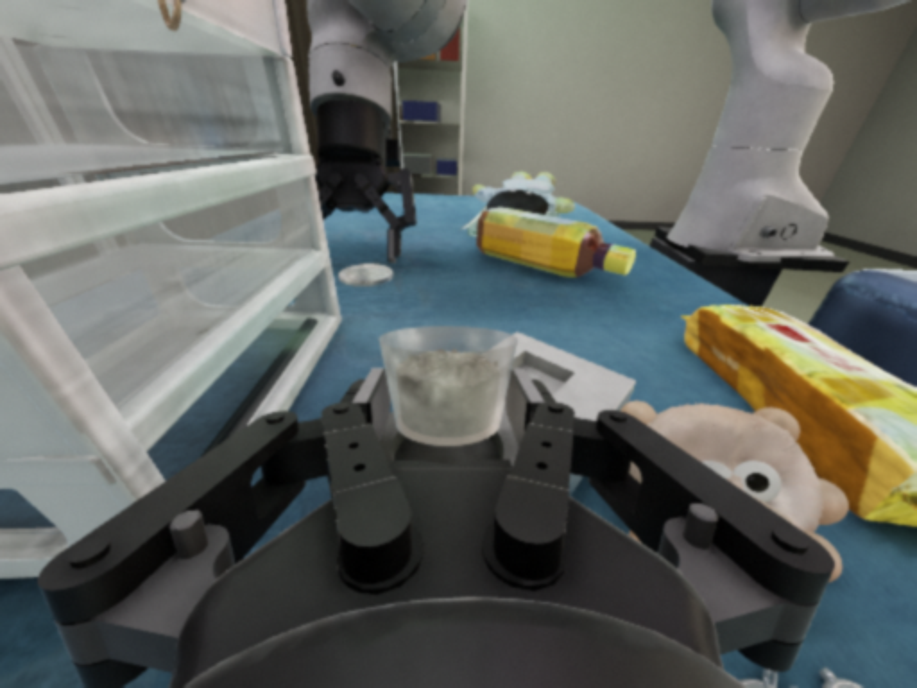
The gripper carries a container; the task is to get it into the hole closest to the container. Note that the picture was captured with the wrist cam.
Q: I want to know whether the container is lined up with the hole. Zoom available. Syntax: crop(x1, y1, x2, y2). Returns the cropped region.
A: crop(310, 290, 580, 560)
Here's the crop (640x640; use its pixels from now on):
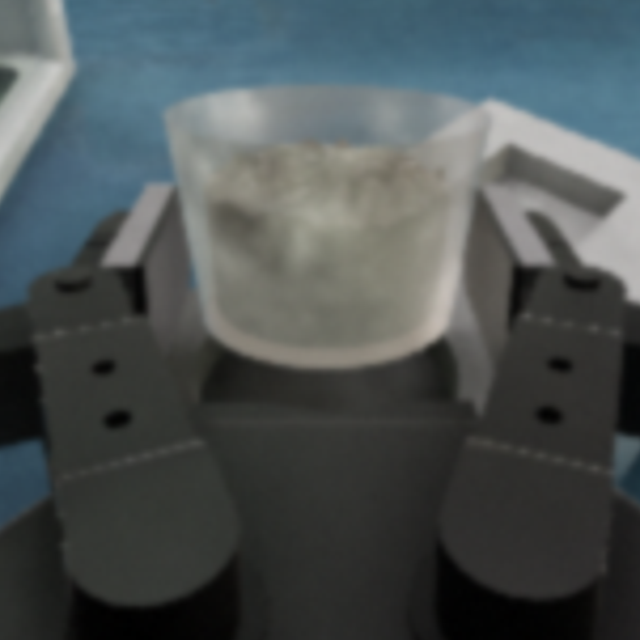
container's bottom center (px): [327, 313]
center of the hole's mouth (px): [327, 367]
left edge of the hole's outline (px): [194, 365]
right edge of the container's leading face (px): [448, 314]
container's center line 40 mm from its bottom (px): [328, 111]
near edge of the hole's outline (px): [324, 486]
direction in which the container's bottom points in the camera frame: [-0.01, 0.98, 0.21]
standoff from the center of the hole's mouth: 8.3 mm
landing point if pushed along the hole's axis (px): [326, 343]
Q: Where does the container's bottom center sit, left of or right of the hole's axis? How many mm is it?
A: left, 0.2 mm
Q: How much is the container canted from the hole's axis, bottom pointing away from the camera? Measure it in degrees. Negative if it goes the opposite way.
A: -20
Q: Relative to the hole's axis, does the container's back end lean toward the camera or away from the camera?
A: away
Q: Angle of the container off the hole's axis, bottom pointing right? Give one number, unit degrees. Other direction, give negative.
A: 1
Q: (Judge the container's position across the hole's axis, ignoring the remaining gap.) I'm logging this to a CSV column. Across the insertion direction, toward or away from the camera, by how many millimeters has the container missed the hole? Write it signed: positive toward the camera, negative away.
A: -6.2
